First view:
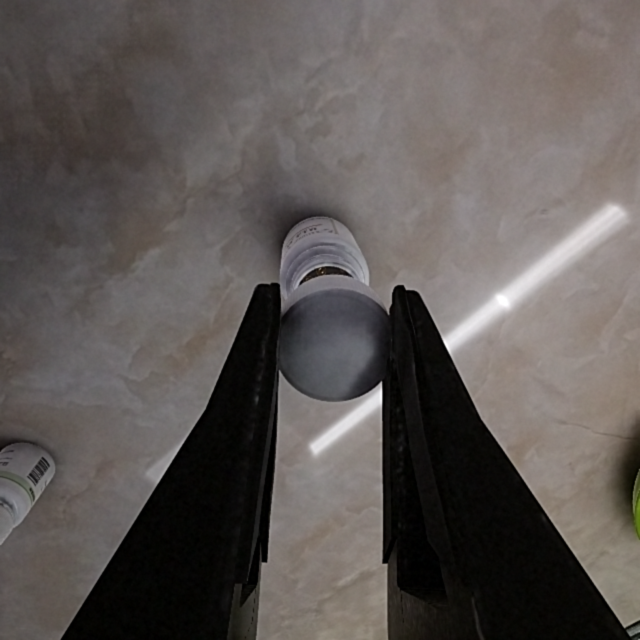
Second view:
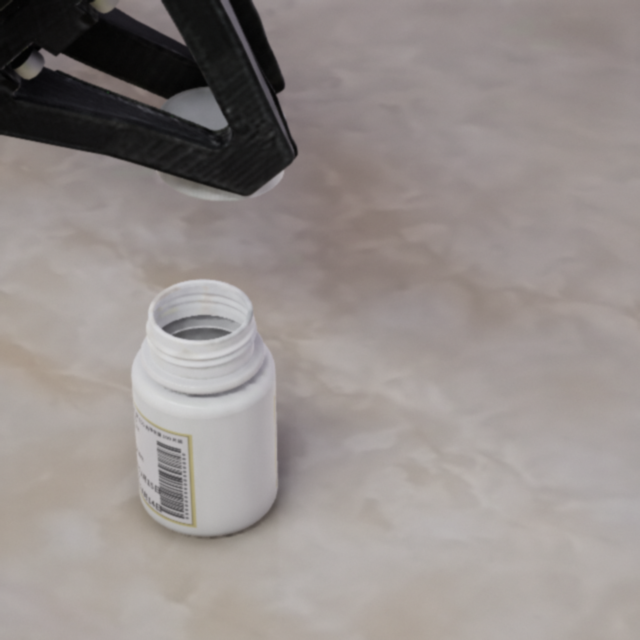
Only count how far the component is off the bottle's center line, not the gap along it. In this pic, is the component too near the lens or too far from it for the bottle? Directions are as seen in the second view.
Too far

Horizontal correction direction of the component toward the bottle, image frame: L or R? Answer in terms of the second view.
L

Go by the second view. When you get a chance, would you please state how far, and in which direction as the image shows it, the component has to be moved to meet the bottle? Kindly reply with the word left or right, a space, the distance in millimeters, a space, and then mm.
left 6 mm

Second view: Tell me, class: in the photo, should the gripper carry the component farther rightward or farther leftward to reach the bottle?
It should carry it farther leftward.

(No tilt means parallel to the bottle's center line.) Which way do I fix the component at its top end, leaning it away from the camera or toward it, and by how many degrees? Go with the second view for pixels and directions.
Toward the camera, 2°

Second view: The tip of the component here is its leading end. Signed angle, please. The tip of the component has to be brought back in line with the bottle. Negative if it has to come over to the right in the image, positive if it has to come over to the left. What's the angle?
-4°

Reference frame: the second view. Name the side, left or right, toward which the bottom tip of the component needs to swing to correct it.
right

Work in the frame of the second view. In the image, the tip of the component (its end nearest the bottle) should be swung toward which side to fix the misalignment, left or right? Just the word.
right
